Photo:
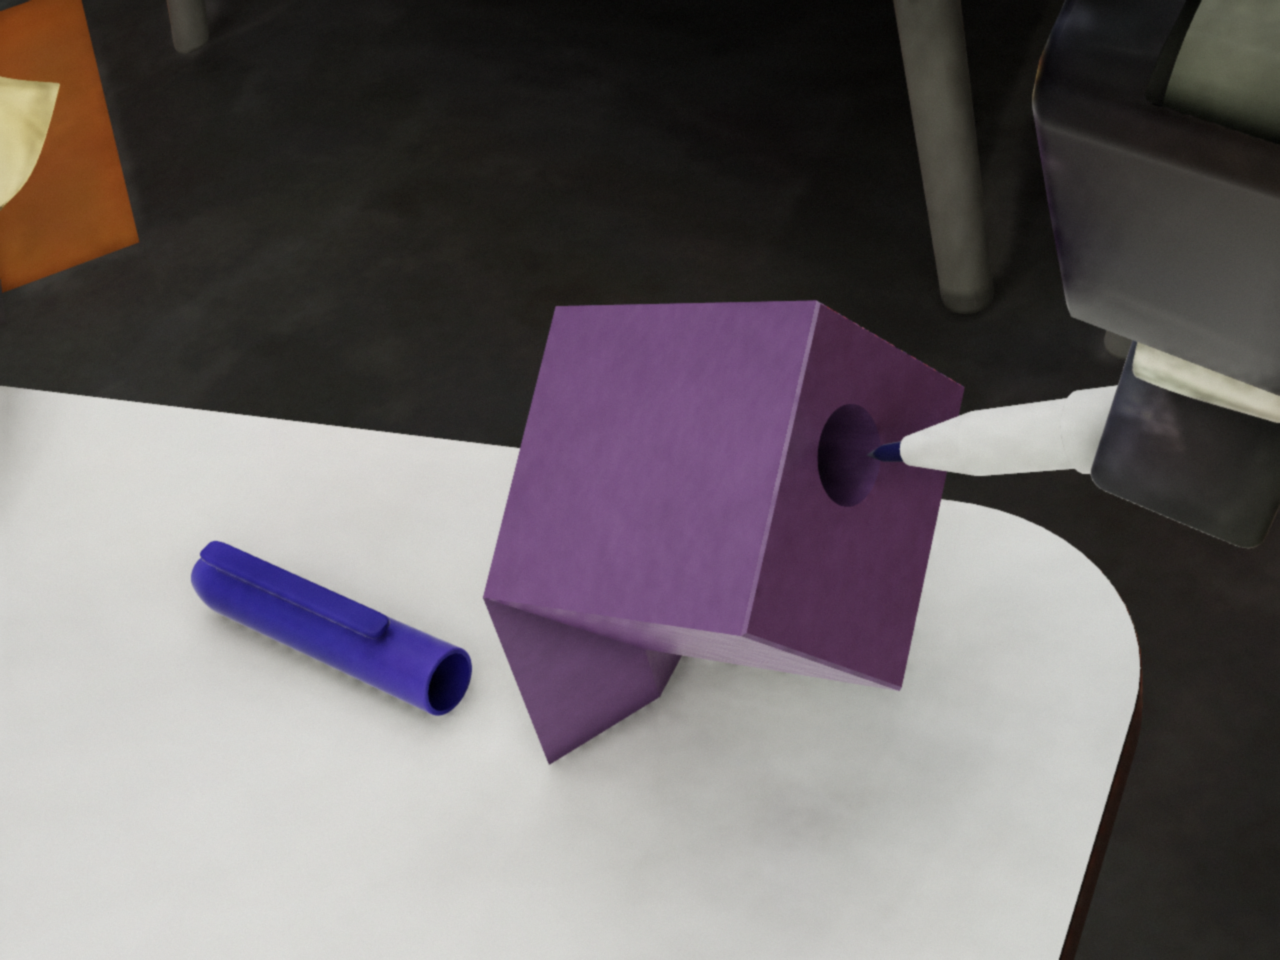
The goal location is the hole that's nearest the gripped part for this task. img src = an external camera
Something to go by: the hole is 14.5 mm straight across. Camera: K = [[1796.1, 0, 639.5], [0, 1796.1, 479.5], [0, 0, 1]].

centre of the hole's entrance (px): (849, 455)
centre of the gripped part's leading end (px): (866, 455)
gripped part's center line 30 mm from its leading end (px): (1056, 434)
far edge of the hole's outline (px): (880, 457)
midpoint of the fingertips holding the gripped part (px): (1195, 460)
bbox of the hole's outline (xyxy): [817, 404, 880, 506]
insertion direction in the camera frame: [-0.72, -0.05, 0.70]
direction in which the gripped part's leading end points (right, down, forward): [-0.73, 0.08, 0.68]
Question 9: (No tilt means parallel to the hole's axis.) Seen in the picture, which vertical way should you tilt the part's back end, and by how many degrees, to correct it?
Down, 8°
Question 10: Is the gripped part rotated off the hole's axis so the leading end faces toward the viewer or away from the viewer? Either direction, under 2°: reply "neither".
neither
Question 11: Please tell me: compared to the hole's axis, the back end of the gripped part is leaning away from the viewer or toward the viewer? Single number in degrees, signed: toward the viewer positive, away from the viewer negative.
-1
